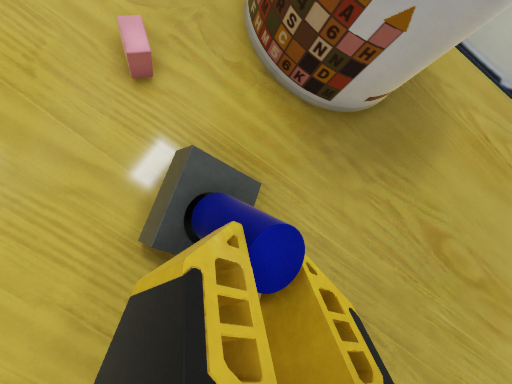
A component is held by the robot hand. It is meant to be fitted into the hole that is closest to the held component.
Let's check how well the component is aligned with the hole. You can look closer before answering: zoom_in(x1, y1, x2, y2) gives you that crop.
zoom_in(140, 130, 330, 320)
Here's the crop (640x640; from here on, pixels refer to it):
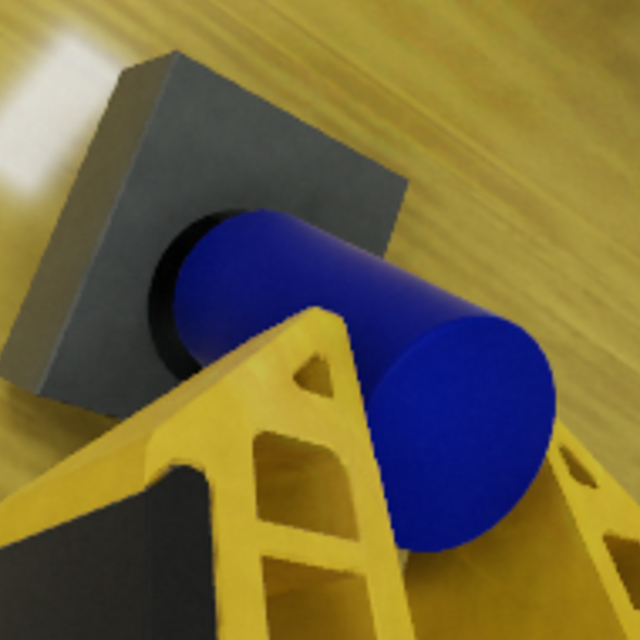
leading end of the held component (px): (255, 293)
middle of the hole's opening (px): (237, 303)
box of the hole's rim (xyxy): [147, 210, 316, 397]
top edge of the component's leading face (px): (277, 210)
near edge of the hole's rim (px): (148, 292)
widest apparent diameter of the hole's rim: 190 px
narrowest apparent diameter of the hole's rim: 167 px
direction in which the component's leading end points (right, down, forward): [-0.52, -0.21, 0.83]
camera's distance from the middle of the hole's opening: 15.9 cm
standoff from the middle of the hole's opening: 4.9 mm
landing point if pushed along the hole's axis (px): (241, 291)
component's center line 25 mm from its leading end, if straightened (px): (340, 304)

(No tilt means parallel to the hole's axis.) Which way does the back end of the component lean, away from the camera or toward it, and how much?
Toward the camera, 2 degrees.

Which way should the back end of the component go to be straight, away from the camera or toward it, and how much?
Away from the camera, 2 degrees.

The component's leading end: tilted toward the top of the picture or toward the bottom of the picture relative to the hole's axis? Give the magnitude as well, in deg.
13 deg up

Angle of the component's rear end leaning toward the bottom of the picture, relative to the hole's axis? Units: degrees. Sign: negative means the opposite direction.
13
